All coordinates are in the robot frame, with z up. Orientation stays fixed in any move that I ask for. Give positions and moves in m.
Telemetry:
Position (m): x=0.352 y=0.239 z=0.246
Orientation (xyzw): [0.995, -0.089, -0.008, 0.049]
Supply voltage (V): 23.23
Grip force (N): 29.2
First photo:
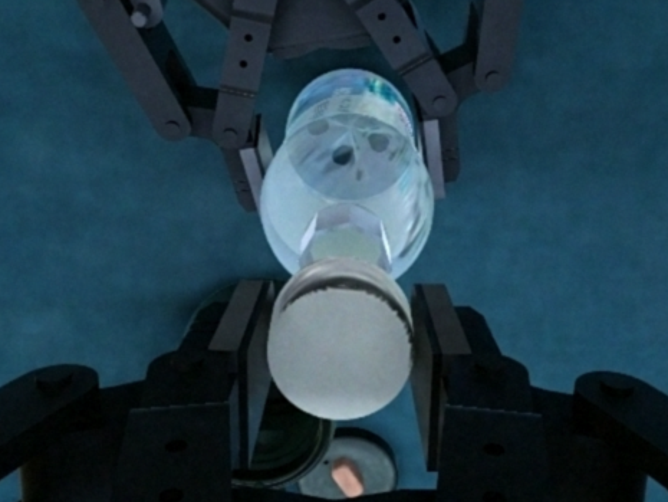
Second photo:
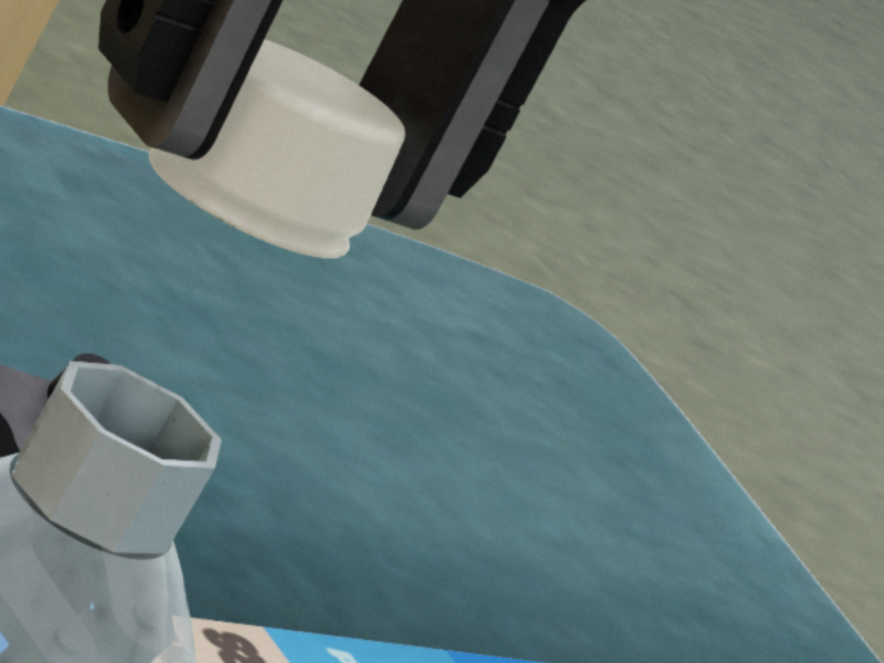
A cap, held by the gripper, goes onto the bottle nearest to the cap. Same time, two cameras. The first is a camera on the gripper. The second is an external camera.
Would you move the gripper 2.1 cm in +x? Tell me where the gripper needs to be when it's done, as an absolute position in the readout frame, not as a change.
x=0.373 y=0.239 z=0.246

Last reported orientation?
[0.995, -0.089, -0.008, 0.049]
